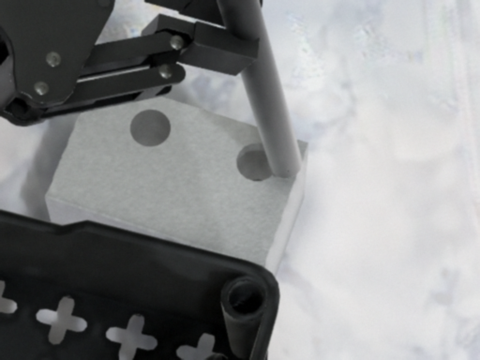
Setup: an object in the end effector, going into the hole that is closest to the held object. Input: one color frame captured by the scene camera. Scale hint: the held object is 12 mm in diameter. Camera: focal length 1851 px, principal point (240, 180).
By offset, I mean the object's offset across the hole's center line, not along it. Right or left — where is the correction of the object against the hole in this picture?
Left
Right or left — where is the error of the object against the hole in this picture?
Right
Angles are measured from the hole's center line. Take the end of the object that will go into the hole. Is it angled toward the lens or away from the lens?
Away from the lens
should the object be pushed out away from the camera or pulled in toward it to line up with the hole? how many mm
pushed out away from the camera, 2.1 mm
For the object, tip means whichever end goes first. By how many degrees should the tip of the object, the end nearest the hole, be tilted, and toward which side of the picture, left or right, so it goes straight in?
7° to the left
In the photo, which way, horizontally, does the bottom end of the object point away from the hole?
Right
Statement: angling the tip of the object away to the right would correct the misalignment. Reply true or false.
false
